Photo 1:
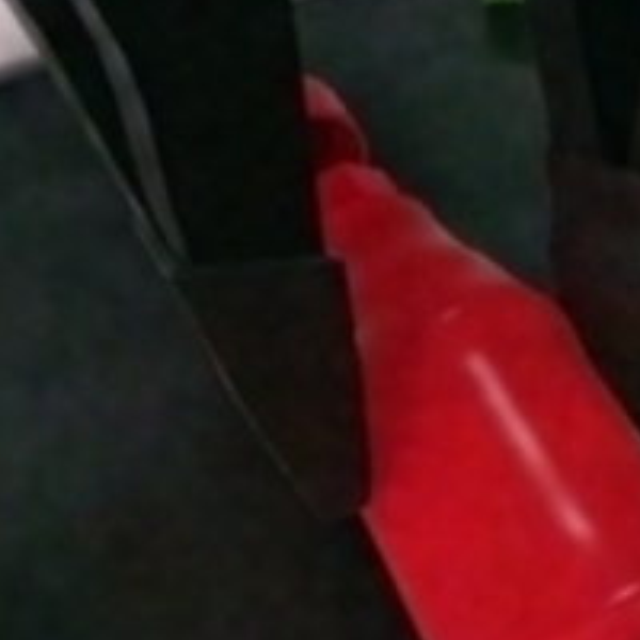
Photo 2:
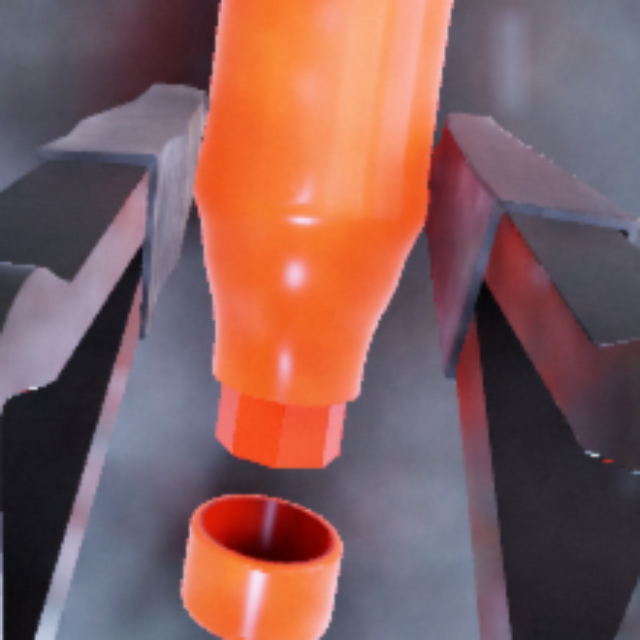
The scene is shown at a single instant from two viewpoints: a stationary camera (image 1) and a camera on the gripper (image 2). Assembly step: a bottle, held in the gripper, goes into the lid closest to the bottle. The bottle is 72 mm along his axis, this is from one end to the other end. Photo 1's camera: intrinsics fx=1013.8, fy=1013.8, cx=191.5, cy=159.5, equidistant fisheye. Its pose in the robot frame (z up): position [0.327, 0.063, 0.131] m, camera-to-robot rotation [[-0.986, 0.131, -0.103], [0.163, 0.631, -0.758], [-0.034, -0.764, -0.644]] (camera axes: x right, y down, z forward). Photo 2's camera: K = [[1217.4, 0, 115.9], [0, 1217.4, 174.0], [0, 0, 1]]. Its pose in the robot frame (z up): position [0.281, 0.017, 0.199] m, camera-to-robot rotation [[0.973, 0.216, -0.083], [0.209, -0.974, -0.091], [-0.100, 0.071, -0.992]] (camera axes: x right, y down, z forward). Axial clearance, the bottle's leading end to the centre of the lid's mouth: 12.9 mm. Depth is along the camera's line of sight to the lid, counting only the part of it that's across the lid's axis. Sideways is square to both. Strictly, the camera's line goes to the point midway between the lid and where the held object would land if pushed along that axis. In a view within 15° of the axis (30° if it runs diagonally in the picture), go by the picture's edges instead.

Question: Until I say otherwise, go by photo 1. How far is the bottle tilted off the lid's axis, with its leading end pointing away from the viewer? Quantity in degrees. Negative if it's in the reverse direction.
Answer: -2
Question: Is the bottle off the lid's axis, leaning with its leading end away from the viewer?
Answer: No
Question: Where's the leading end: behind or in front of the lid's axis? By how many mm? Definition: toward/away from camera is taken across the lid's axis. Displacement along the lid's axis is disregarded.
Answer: 1.7 mm in front
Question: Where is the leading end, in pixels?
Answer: (338, 213)
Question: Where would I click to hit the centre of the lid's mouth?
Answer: (302, 173)
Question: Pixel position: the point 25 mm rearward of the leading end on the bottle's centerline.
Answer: (419, 344)
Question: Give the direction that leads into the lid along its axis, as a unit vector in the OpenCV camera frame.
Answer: [-0.24, -0.52, 0.82]
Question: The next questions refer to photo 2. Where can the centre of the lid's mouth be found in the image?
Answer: (266, 528)
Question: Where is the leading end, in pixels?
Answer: (276, 445)
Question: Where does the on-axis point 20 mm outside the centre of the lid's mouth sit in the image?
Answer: (288, 389)
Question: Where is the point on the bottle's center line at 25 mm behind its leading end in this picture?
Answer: (301, 259)
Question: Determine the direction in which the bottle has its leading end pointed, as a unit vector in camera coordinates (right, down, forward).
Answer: [-0.10, 0.98, 0.17]
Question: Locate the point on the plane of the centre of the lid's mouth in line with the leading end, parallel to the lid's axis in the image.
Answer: (262, 535)
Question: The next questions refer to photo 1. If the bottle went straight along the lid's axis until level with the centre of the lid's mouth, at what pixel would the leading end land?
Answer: (305, 160)
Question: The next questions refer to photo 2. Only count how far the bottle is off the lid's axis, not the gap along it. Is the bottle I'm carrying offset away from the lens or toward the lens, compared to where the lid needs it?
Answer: It's offset toward the lens.
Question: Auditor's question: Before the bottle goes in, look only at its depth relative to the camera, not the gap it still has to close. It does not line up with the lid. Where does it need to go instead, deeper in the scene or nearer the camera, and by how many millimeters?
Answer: Deeper in the scene, 2.1 mm
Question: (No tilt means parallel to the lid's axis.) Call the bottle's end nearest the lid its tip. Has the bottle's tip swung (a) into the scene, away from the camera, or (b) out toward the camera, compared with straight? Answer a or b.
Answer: b
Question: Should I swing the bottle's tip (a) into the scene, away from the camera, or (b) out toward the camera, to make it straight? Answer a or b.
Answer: a
